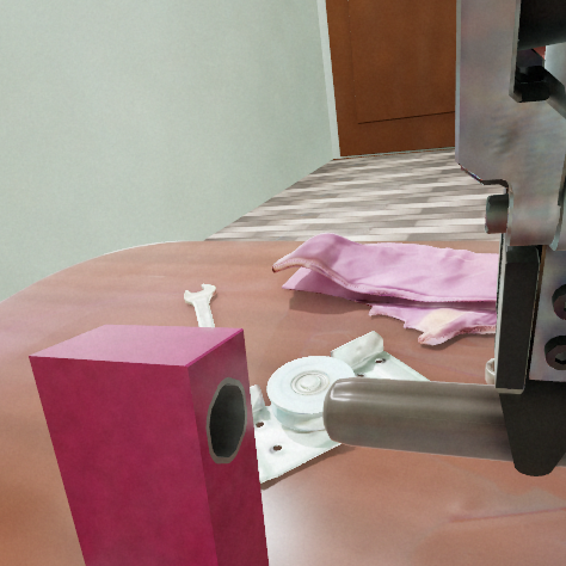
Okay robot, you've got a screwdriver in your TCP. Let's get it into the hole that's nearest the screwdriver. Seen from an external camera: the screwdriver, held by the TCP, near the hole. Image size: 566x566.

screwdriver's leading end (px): (327, 409)
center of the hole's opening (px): (228, 420)
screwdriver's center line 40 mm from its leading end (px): (474, 421)
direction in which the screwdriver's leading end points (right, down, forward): [-0.92, -0.04, 0.40]

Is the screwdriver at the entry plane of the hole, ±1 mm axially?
no
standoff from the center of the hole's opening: 2.53 cm
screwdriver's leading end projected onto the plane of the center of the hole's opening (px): (250, 402)

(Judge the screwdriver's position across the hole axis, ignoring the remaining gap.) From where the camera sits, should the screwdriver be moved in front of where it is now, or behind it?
in front

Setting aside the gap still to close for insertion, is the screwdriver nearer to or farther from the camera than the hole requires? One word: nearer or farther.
farther

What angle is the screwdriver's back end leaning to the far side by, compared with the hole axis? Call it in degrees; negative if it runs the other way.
-1
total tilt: 1°
